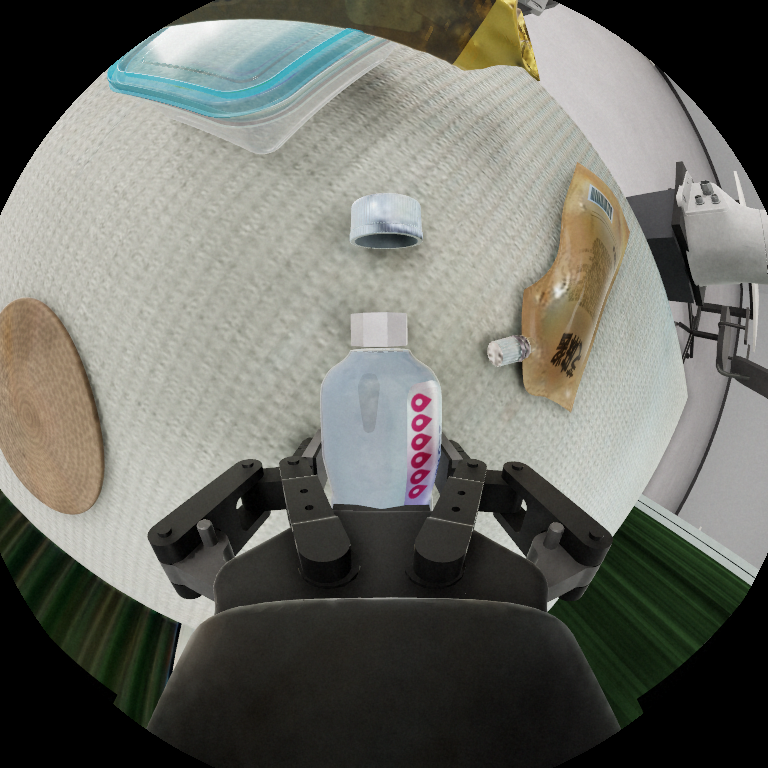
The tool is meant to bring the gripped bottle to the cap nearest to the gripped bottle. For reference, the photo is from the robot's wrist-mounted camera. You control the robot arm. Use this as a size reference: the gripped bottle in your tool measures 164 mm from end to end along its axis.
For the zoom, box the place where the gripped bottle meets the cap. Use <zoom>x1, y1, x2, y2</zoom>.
<zoom>180, 140, 500, 460</zoom>
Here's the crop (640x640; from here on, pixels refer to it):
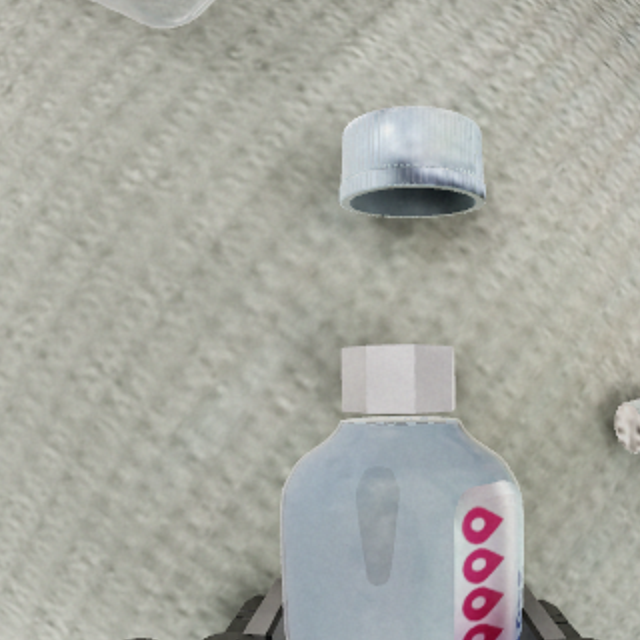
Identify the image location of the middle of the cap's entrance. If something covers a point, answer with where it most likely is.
(412, 202)
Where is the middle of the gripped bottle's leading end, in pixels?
(399, 347)
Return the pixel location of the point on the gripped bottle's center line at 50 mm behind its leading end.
(400, 566)
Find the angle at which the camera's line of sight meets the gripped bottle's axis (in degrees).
87.8°
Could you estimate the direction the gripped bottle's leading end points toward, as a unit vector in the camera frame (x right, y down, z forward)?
[0.00, -0.98, -0.20]
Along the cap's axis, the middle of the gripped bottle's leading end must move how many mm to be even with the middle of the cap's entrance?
31.3 mm
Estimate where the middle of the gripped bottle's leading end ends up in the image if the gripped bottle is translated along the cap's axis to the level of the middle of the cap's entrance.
(398, 206)
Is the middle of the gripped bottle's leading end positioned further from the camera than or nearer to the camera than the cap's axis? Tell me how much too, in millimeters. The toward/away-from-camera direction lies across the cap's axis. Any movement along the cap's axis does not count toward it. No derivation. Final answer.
Further, 4.0 mm
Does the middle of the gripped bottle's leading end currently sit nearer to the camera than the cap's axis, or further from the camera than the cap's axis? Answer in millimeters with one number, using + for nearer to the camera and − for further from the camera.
-4.0
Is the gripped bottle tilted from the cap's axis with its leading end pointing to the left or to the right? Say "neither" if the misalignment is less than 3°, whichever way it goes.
neither
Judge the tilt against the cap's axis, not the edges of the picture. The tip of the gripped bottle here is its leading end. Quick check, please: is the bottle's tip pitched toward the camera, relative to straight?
No
